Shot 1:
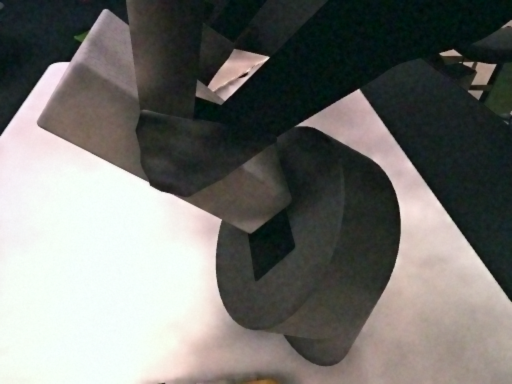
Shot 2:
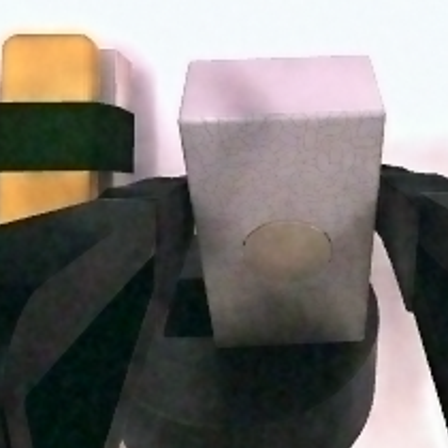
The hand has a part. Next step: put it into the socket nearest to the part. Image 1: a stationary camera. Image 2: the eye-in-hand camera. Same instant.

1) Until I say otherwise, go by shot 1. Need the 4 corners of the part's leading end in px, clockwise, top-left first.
(238, 168), (272, 137), (294, 202), (250, 235)
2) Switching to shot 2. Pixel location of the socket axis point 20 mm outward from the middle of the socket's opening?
(236, 244)
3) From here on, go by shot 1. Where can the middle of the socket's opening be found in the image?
(265, 220)
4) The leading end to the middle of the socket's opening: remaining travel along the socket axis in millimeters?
2.9 mm
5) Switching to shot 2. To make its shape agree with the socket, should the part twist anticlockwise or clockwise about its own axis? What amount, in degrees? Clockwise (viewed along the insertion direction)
clockwise, 2°
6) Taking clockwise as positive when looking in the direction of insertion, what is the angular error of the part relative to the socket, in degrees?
-2°
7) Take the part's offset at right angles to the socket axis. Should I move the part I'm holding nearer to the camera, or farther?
I should move it farther.
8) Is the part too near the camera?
Yes
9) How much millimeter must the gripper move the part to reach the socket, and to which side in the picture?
12.3 mm to the left
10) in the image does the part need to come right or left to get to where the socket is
left
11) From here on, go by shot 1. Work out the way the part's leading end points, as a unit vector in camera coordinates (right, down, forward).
[0.70, 0.43, 0.57]
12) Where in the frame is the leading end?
(262, 183)
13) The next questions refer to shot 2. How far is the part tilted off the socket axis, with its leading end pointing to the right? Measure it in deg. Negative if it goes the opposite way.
1
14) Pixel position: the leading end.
(288, 310)
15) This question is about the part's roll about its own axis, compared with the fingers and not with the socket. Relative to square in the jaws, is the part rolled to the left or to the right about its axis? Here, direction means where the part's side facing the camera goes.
right
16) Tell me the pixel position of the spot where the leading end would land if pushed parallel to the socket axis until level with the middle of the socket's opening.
(288, 319)
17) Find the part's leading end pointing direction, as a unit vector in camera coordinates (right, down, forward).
[0.01, 0.79, 0.61]
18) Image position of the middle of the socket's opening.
(241, 304)
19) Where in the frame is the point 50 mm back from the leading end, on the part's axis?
(283, 163)
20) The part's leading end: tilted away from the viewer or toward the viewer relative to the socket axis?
away
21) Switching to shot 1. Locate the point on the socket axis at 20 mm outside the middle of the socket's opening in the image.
(216, 203)
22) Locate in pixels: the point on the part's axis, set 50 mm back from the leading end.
(142, 105)
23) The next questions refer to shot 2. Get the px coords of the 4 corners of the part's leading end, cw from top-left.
(219, 282), (354, 275), (364, 342), (215, 350)
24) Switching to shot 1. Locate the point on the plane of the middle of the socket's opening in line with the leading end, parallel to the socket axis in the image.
(268, 185)
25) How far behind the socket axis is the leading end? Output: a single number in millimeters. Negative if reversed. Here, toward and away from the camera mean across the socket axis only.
6.3
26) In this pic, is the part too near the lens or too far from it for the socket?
Too far
